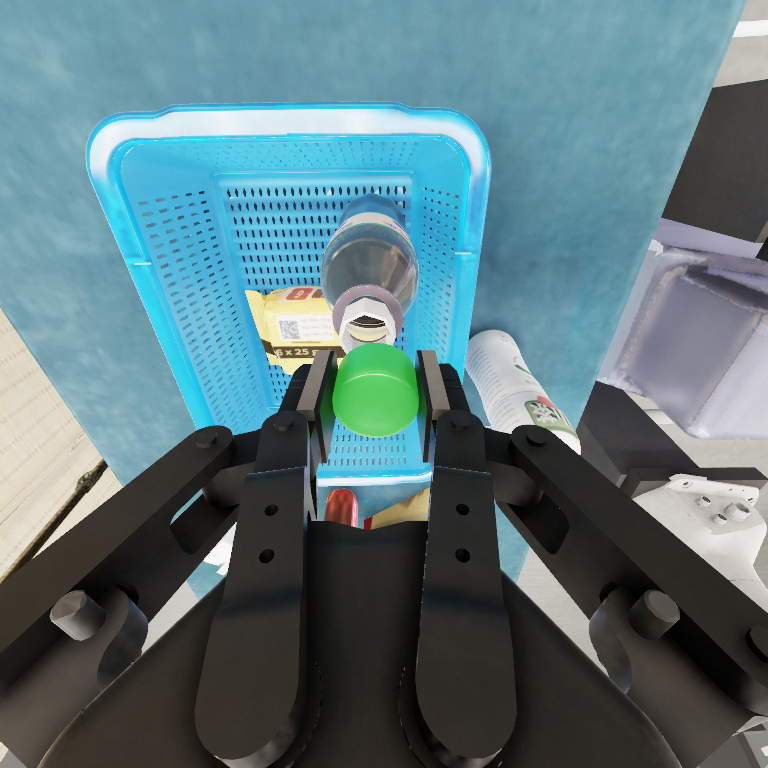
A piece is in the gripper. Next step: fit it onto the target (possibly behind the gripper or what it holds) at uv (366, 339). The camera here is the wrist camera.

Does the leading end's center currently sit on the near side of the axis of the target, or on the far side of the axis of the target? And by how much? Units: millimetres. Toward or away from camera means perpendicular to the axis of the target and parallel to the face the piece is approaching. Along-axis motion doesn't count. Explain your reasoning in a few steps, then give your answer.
Leading end at (376, 377), target at (366, 339)
Gap along the axis ≈ 22.1 mm
Pushed straight on, it lands at (376, 349)
Its miss has a component of 10.5 px to the far side
Scale that way ≈ 2.01 px/mm
Offset = 10.5 / 2.01 = 5.2 mm
Answer: Far side, 5.2 mm

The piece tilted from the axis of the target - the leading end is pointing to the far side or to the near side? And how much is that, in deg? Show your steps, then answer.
If it were straight, the piece would be seen about 34° from end-on
It's seen about 34° from end-on
Its rear end leans 34 - 34 = 0°
Answer: 0°

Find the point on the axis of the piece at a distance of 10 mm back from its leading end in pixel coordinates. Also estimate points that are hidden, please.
(376, 392)

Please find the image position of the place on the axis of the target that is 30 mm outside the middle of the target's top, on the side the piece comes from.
(364, 377)
